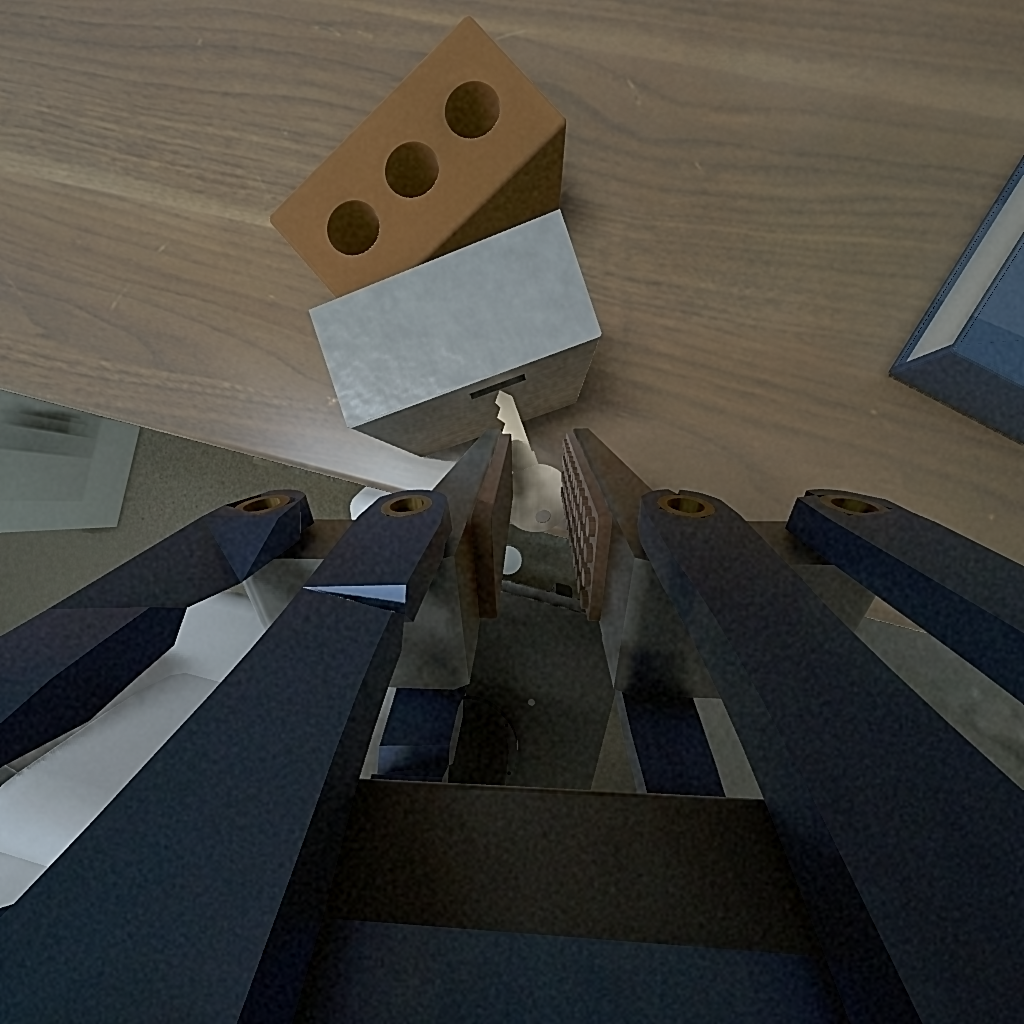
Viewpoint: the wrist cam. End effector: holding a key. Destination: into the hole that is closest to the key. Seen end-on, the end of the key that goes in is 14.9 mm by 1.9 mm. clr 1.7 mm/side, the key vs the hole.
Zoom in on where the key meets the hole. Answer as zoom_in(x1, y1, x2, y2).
zoom_in(370, 320, 640, 590)
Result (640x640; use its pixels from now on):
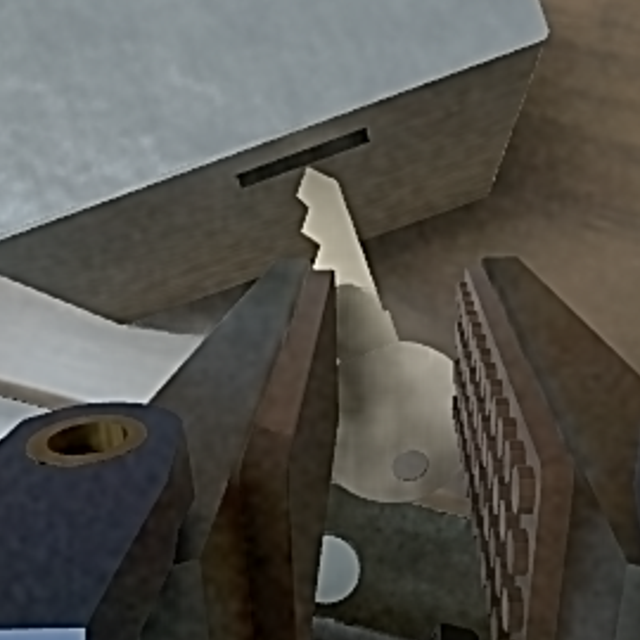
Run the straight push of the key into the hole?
Yes. It's lined up and straight, so push it straight in.
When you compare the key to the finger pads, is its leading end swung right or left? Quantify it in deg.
left, 18.6°
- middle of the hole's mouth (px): [302, 158]
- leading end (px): [309, 168]
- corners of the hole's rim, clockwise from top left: [233, 175], [368, 126], [370, 141], [241, 188]
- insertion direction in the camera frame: [-0.32, -0.95, 0.01]
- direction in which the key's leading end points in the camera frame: [-0.32, -0.95, -0.02]
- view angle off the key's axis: 72.1°
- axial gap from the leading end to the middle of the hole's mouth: 2 mm
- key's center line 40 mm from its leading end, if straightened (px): [405, 458]
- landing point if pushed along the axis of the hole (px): [305, 157]
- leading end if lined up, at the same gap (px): [306, 169]
